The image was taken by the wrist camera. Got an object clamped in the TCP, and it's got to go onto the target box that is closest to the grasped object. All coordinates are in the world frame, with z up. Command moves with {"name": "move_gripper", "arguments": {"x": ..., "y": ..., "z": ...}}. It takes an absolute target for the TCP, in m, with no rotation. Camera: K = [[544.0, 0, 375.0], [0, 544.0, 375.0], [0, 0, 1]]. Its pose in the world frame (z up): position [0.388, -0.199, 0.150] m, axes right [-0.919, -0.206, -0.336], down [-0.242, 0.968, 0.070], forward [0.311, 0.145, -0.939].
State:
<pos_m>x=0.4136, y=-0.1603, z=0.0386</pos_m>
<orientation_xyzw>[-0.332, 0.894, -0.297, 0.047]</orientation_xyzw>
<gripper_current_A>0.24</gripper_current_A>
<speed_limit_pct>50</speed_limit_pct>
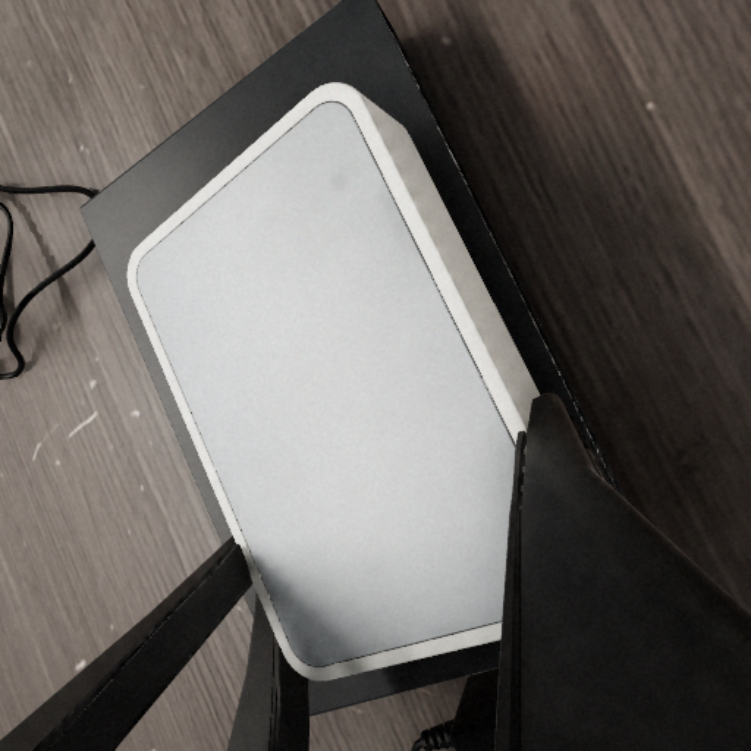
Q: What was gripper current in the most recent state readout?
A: 0.24 A
